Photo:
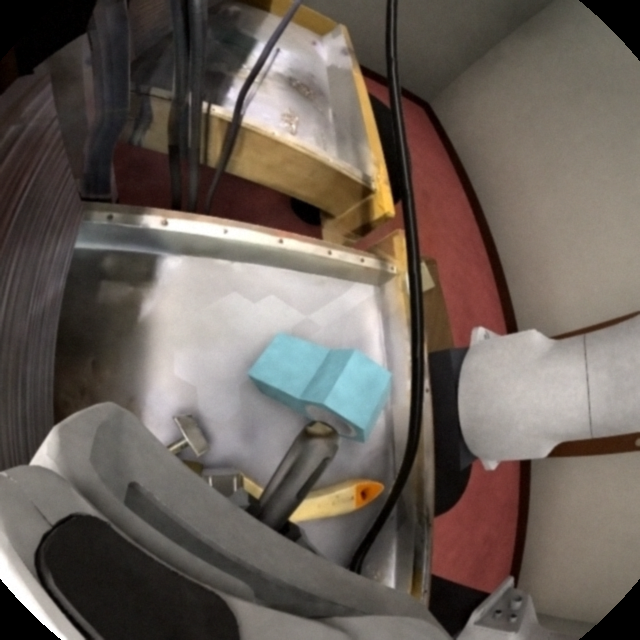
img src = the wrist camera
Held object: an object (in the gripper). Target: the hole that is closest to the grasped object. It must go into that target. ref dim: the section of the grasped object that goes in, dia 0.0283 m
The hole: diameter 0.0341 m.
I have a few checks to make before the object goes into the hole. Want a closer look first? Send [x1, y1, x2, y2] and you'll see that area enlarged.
[240, 380, 440, 580]
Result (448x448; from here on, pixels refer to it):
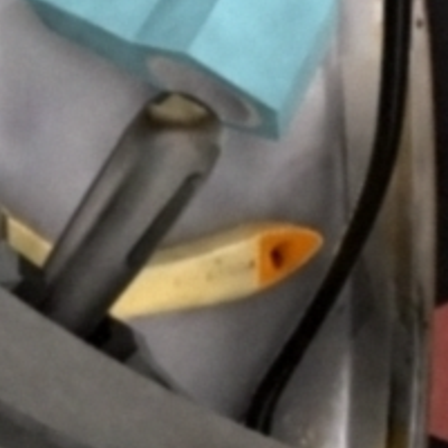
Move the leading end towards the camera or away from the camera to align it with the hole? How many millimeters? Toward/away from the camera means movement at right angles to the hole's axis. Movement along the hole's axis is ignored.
Can't tell exactly from this view: probably between 1.0 mm away and 13.0 mm away. I'd look again from closer, or from another side.
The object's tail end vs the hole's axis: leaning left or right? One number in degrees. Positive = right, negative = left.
-1
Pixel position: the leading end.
(199,101)
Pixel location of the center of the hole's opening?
(202,93)
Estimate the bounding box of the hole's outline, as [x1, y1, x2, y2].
[154, 62, 252, 122]
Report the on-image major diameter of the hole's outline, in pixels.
111 px
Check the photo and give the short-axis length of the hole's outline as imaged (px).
29 px
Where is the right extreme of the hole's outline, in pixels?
(250,120)
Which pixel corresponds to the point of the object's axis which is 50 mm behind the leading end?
(107,242)
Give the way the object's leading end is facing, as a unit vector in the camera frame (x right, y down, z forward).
[0.51, -0.69, 0.50]
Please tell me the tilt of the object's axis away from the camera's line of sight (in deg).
76°
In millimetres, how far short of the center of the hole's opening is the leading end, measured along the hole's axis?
3.9 mm
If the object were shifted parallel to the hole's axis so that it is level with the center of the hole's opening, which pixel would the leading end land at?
(205,90)
